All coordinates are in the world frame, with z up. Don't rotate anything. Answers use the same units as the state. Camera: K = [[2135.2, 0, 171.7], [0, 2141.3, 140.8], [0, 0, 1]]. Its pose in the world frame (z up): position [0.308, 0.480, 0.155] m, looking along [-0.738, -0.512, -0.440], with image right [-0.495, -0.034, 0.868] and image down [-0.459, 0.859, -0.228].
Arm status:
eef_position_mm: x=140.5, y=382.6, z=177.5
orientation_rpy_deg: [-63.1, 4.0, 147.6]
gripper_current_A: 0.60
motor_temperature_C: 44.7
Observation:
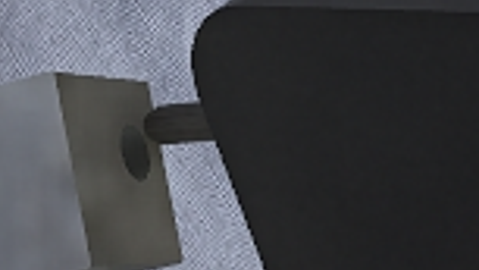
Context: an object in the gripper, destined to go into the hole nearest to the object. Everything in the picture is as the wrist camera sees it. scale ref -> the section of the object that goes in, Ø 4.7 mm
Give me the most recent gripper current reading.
0.60 A
